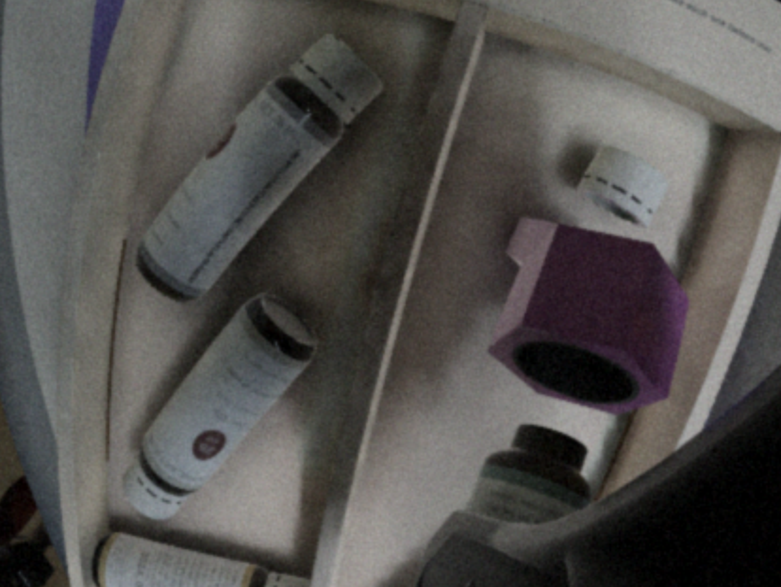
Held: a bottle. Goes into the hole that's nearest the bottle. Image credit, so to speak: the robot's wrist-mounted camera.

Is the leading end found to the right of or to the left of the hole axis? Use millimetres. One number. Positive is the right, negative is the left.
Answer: -0.2
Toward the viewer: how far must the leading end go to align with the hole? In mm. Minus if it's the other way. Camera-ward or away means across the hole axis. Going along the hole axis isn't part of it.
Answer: 5.8
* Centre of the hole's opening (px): [574, 375]
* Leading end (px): [552, 440]
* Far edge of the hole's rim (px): [568, 395]
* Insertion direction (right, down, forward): [0.35, -0.87, 0.34]
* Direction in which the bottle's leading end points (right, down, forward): [0.36, -0.87, 0.34]
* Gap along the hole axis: 13.4 mm
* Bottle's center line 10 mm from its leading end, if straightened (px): [536, 484]
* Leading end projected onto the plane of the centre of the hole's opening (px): [570, 384]
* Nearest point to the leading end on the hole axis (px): [555, 433]
